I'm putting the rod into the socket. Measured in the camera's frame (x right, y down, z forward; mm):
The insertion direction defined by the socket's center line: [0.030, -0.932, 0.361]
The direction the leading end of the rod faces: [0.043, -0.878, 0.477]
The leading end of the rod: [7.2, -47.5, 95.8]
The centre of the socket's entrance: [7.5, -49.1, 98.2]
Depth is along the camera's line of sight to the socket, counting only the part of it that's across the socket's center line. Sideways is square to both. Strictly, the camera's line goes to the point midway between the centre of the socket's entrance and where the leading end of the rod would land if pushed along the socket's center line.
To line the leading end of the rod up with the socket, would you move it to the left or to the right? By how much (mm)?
0.0 mm

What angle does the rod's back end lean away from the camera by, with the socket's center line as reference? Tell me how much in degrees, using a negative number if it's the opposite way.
-7

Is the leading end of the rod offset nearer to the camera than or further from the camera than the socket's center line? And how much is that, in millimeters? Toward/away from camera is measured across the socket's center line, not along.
Nearer, 1.7 mm
